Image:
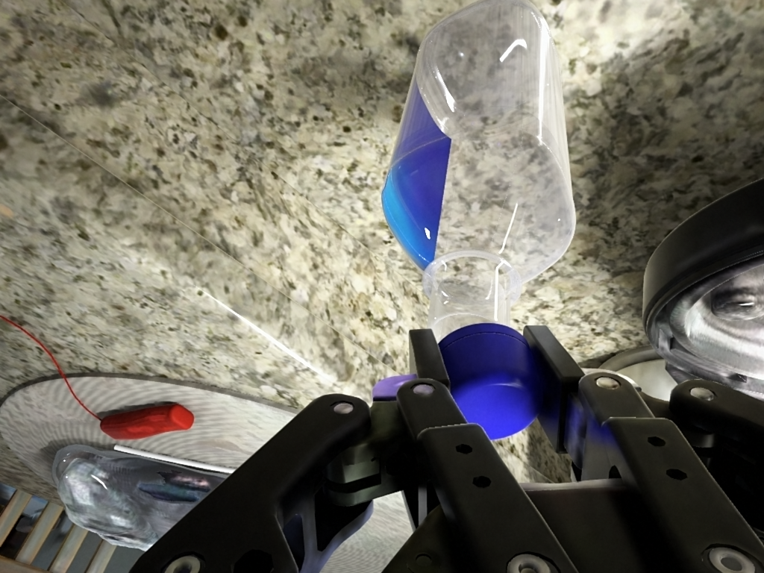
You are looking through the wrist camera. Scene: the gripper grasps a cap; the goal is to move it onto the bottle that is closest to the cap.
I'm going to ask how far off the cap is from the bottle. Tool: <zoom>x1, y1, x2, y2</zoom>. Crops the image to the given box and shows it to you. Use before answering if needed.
<zoom>400, 280, 570, 450</zoom>
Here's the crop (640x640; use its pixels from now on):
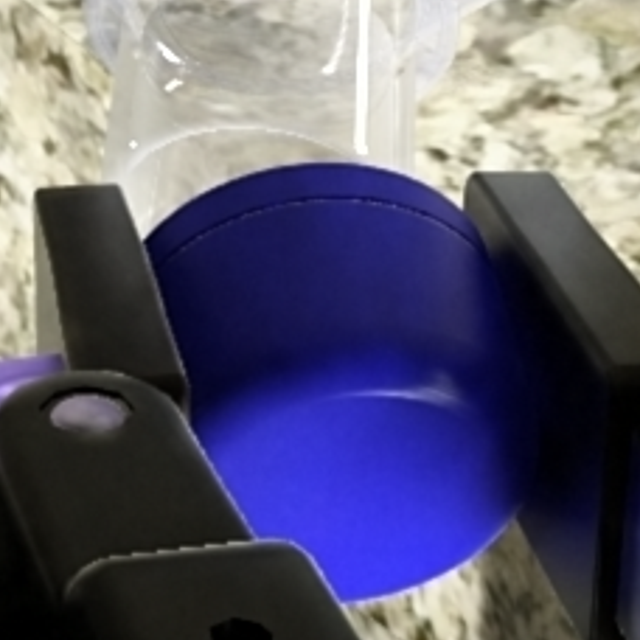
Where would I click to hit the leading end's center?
[300, 301]
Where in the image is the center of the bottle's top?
[253, 214]
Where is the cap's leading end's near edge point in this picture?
[304, 160]
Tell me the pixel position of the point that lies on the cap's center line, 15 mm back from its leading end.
[335, 447]
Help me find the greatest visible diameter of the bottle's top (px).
313 px
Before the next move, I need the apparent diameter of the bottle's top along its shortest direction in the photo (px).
186 px
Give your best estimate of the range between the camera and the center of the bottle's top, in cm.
16.9 cm
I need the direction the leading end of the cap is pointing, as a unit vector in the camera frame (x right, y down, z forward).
[-0.03, -0.61, 0.79]
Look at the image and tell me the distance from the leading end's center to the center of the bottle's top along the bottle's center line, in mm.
6.2 mm
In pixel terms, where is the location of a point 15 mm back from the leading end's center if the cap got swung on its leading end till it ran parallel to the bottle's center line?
[290, 467]
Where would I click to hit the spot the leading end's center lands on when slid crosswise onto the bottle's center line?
[248, 277]
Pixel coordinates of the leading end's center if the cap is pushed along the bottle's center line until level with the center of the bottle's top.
[304, 238]
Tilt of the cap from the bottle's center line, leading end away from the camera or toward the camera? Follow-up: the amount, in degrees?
Away, 10 degrees
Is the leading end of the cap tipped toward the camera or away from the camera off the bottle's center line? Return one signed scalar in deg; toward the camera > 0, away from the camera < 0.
-10
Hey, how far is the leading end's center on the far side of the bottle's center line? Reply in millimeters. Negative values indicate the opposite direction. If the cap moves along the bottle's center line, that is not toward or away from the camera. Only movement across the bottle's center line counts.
+2.6
